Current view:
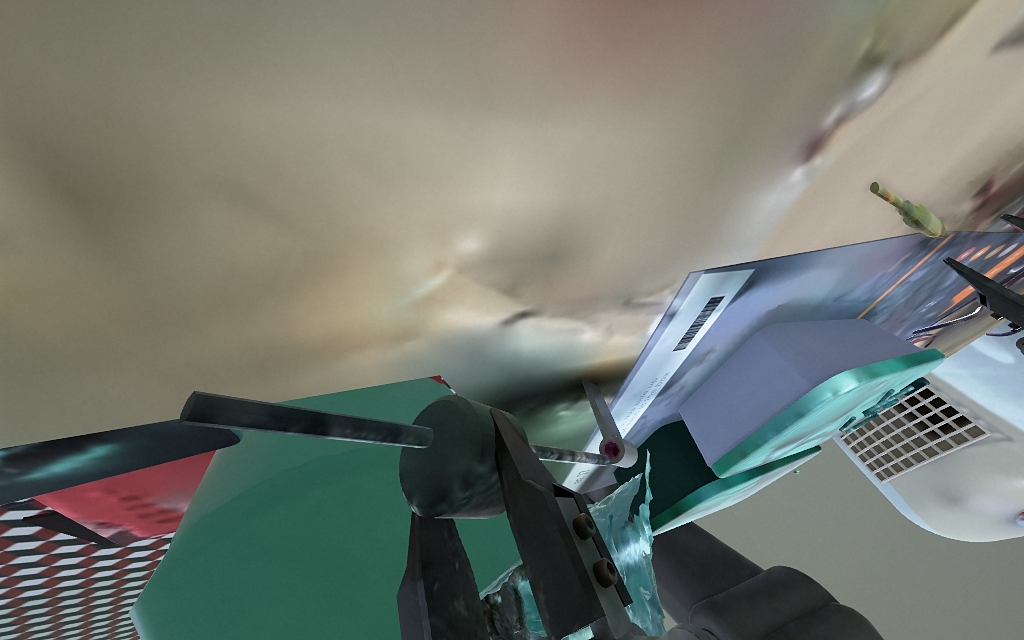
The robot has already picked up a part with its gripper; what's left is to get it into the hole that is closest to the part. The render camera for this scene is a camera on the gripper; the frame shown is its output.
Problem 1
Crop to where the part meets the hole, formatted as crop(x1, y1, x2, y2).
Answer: crop(560, 410, 660, 510)
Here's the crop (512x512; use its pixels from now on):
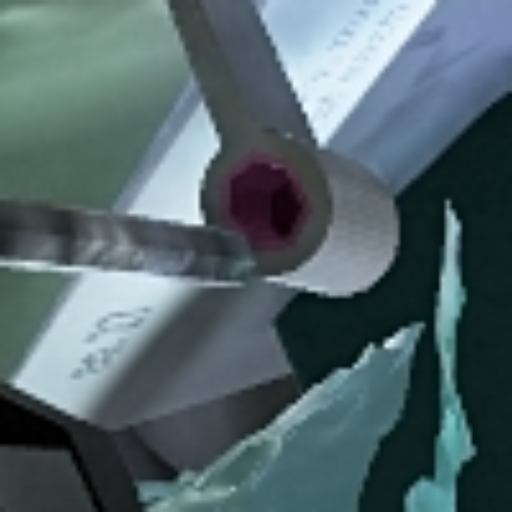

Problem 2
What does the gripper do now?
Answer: Shift the part 7.3 mm up in the image and 2.2 mm toward the camera. Then slide it straight in.

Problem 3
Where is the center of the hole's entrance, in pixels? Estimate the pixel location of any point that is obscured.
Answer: (264, 202)

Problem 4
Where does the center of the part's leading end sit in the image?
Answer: (229, 259)

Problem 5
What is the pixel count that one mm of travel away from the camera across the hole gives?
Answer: 8.3

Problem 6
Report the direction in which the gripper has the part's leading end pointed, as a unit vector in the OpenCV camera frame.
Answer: [0.61, 0.38, 0.69]

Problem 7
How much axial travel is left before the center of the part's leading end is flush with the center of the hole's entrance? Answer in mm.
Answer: 1.8 mm

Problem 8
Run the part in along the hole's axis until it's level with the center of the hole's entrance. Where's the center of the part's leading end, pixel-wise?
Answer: (235, 260)
